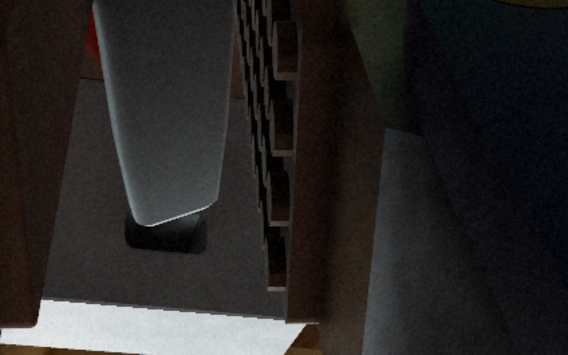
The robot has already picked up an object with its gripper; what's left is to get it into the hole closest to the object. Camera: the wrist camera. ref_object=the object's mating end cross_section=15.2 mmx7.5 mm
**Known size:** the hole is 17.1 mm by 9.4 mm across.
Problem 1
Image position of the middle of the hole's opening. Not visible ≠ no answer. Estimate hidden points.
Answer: (166, 230)
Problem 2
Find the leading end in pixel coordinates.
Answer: (173, 201)
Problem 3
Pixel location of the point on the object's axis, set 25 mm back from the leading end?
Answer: (171, 153)
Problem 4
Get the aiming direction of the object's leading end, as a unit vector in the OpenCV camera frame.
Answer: [-0.02, 0.40, 0.92]
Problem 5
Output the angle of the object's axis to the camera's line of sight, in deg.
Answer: 17°
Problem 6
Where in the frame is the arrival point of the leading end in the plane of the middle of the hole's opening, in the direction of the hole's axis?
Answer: (141, 279)
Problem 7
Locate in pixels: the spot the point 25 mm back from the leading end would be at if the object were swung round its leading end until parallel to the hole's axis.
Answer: (206, 119)
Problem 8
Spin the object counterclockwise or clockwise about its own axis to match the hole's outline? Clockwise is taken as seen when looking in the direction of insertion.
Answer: Clockwise
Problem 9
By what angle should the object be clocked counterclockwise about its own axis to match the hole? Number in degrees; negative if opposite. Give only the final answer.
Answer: -20
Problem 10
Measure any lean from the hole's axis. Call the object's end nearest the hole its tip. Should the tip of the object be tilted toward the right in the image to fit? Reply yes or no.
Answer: no
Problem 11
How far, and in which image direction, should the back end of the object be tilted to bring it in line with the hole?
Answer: 7° to the right
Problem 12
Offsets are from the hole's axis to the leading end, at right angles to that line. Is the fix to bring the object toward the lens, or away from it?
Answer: Away from the lens, 12 mm.
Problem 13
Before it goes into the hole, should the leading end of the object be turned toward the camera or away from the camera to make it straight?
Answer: toward
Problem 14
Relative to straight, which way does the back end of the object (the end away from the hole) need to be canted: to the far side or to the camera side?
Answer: Far side
